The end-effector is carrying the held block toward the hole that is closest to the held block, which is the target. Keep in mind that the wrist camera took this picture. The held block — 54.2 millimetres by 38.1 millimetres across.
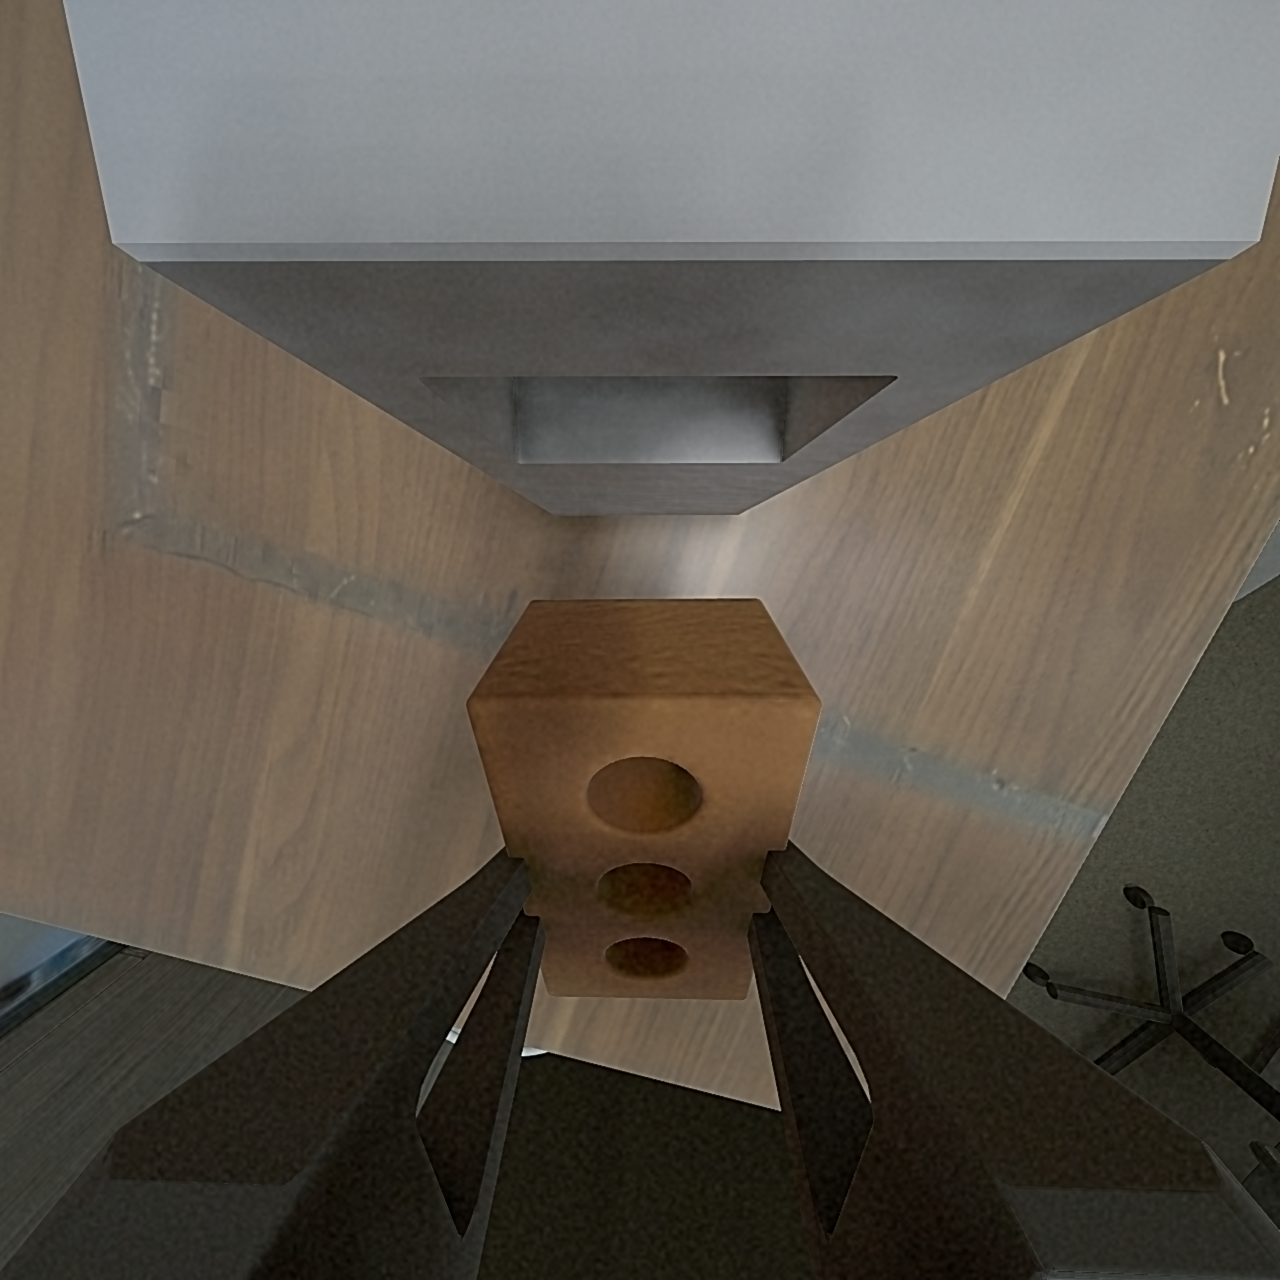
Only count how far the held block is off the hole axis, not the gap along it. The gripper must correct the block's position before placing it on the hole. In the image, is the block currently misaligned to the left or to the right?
To the left
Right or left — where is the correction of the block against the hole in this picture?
Right
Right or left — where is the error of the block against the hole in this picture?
Left
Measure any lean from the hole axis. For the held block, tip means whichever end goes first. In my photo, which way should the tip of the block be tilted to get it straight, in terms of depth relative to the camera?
Away from the camera
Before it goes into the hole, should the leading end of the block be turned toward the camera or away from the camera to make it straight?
away
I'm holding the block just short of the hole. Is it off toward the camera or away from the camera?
It's off away from the camera.
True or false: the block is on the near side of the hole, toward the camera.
False
